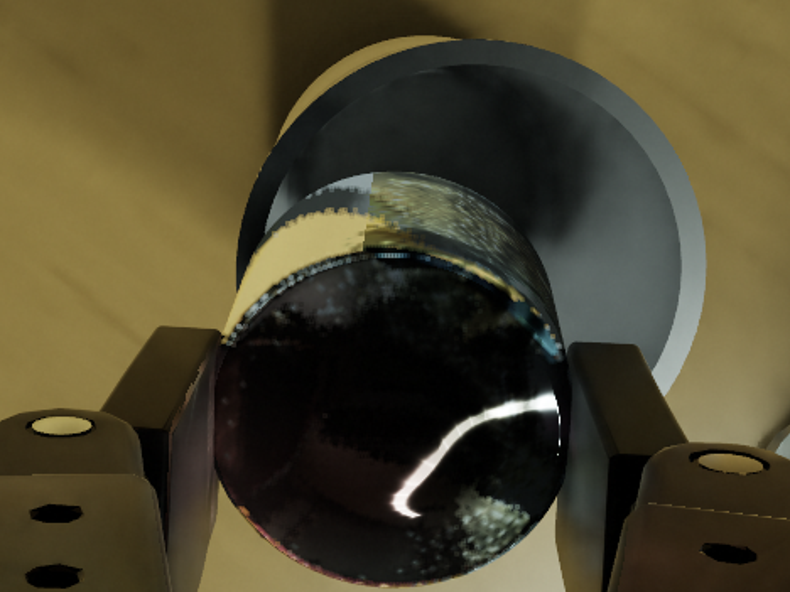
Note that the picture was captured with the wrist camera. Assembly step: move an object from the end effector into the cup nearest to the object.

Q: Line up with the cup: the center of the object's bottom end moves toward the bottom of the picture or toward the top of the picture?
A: Up
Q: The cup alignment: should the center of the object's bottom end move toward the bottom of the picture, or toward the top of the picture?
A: Up
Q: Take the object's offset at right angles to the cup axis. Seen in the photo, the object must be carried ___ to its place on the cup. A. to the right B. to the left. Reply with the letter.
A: A
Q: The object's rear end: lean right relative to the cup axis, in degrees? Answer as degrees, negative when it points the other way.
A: -4
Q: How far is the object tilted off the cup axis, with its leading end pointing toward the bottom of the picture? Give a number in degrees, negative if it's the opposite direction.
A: -9
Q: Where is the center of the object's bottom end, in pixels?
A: (394, 321)
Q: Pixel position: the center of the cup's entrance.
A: (469, 274)
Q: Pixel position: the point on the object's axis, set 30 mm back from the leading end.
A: (388, 431)
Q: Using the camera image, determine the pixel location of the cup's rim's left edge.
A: (259, 273)
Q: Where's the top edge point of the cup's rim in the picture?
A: (474, 63)
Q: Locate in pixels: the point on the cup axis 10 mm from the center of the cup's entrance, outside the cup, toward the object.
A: (478, 291)
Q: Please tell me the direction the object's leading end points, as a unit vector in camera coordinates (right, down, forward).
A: [0.11, -0.32, 0.94]
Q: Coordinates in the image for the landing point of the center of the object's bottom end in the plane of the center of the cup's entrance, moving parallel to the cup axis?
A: (390, 306)
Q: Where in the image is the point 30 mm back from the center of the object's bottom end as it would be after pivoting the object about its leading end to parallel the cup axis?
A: (411, 389)
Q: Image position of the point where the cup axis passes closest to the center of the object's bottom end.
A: (476, 288)
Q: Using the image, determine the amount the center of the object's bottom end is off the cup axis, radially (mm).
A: 10.4 mm
